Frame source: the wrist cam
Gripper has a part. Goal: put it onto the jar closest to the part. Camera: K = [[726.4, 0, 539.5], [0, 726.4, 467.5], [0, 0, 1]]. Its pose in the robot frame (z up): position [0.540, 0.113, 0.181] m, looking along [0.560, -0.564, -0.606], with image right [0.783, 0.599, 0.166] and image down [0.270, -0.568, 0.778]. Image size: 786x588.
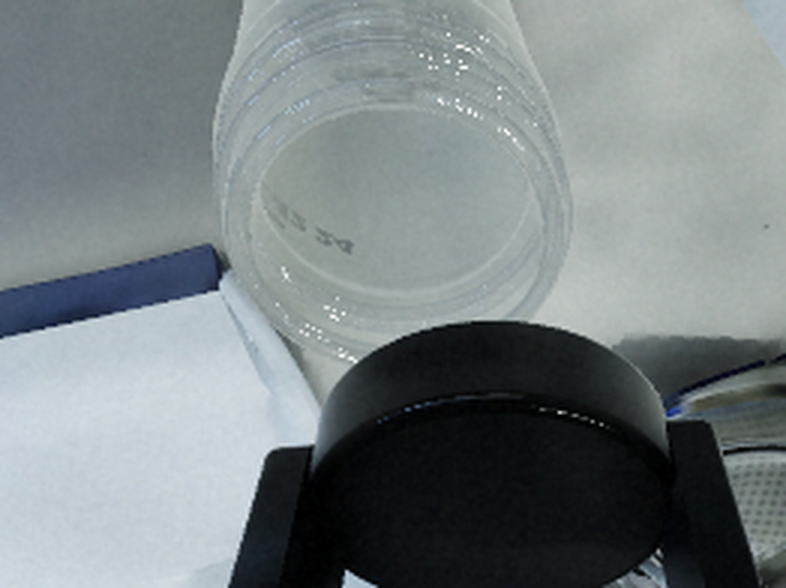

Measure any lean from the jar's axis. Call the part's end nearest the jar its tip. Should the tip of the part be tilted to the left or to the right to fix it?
The tip should be tilted to the left.
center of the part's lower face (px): [495, 452]

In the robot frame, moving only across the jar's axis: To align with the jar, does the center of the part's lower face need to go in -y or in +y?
+y

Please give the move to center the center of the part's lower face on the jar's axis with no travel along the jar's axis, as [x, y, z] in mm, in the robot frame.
[-22.5, 14.7, 0.0]
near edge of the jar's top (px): [371, 81]
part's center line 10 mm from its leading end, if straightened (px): [504, 507]
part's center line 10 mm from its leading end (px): [496, 508]

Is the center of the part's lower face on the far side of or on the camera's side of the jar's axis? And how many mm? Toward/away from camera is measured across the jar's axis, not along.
far side, 25 mm

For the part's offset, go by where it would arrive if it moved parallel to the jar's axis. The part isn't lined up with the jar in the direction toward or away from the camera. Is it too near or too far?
Too far
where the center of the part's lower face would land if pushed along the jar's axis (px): [484, 387]

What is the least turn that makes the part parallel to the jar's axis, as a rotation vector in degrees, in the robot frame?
[-4, 5, 0]
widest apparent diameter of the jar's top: 347 px
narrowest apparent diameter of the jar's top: 294 px
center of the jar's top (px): [403, 256]
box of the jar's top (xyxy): [222, 82, 569, 376]
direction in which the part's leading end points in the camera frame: [-0.05, -0.79, 0.62]

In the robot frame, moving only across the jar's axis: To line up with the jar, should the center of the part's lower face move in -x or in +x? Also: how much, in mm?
-x, 22 mm
